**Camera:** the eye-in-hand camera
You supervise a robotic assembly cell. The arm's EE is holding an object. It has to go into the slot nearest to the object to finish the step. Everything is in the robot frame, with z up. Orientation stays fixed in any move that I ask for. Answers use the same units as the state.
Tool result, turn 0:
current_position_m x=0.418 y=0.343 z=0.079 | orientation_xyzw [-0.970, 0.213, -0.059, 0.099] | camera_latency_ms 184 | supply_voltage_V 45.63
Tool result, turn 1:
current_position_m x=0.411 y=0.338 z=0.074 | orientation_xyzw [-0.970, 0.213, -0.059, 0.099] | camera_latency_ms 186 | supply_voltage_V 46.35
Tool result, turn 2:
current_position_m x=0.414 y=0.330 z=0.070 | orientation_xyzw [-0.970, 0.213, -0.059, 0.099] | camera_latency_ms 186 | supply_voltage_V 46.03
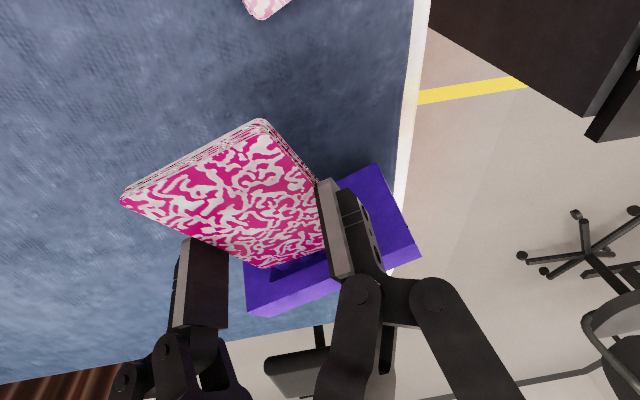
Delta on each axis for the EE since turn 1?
x=0.003 y=-0.008 z=-0.004

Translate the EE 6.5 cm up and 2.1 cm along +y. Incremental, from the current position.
x=0.000 y=0.021 z=0.065
